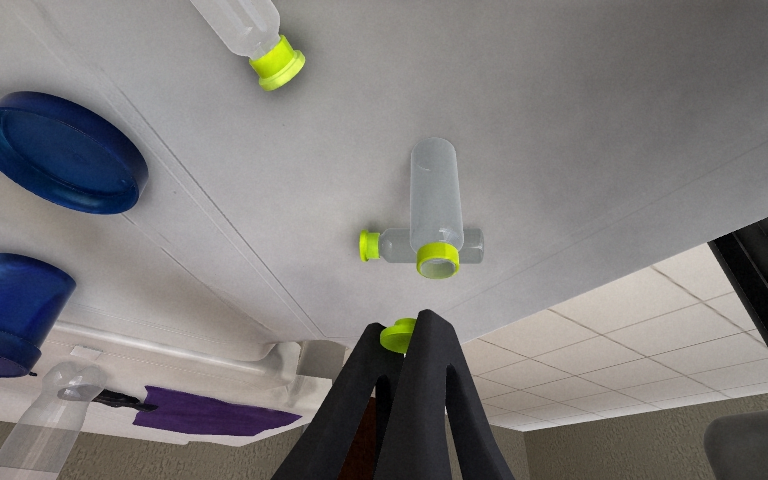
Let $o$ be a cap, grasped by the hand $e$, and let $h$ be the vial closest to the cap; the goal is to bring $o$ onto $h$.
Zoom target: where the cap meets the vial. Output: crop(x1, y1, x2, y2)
crop(360, 240, 520, 400)
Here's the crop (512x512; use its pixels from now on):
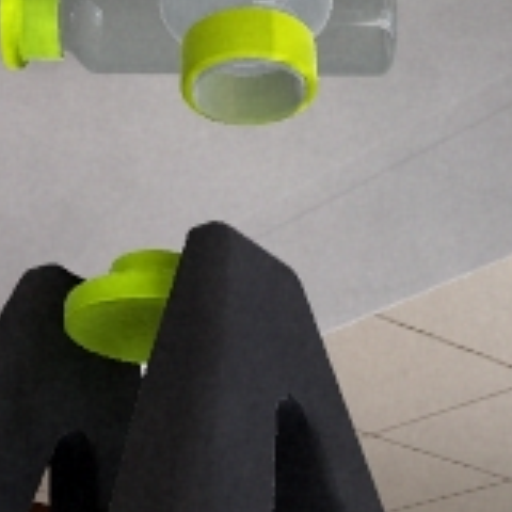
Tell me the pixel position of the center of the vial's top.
(248, 92)
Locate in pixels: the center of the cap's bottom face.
(160, 269)
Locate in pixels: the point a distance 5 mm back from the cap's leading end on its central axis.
(158, 318)
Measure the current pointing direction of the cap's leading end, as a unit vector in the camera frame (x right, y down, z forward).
[0.08, -0.81, 0.59]
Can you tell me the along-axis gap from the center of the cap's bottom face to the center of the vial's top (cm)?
1.9 cm
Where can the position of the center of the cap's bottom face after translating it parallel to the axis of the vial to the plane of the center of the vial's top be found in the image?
(163, 103)
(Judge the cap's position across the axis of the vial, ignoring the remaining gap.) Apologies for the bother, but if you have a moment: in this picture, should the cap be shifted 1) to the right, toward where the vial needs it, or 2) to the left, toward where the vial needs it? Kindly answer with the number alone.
1
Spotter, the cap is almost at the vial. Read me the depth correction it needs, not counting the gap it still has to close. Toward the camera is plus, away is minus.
+2 mm
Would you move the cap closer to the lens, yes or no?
Yes
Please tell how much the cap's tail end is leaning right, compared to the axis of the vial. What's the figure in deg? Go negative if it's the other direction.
-1
